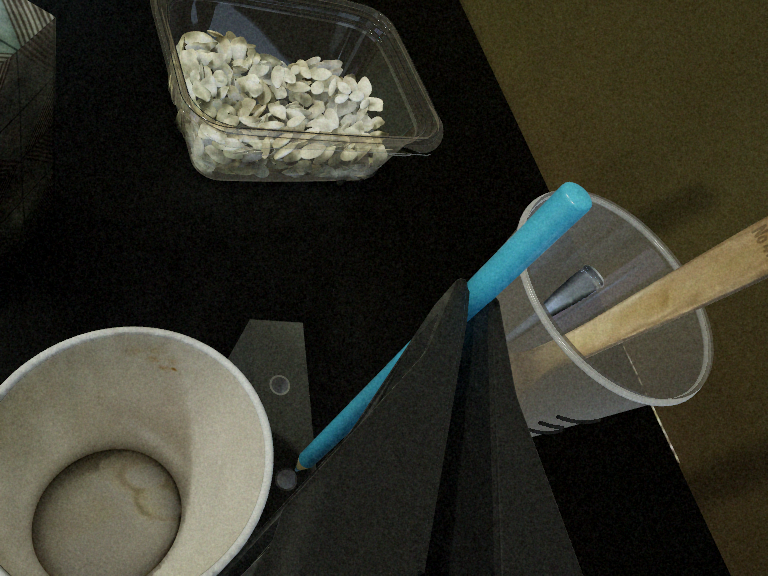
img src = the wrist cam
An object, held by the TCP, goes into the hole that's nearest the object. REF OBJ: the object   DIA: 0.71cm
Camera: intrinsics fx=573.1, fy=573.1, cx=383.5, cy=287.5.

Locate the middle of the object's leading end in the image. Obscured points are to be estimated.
x=296, y=470
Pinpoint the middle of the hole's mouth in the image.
x=286, y=479
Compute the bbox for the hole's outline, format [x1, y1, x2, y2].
[277, 469, 295, 488]
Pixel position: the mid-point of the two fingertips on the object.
x=466, y=304
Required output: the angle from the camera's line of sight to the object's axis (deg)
24.0
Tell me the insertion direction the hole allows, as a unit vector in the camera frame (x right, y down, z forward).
[-0.43, 0.49, 0.76]
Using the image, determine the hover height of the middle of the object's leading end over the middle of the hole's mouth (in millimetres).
16.0
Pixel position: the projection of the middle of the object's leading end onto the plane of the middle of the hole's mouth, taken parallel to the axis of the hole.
x=284, y=479
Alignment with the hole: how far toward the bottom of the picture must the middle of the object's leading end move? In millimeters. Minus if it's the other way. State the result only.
-0.1
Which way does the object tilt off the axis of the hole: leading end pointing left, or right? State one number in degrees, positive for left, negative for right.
-0.5
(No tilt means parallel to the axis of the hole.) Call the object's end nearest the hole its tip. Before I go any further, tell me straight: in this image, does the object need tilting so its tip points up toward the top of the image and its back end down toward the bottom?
Yes
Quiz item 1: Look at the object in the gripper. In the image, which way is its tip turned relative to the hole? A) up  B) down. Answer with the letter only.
B
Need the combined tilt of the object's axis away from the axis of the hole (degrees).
2.9
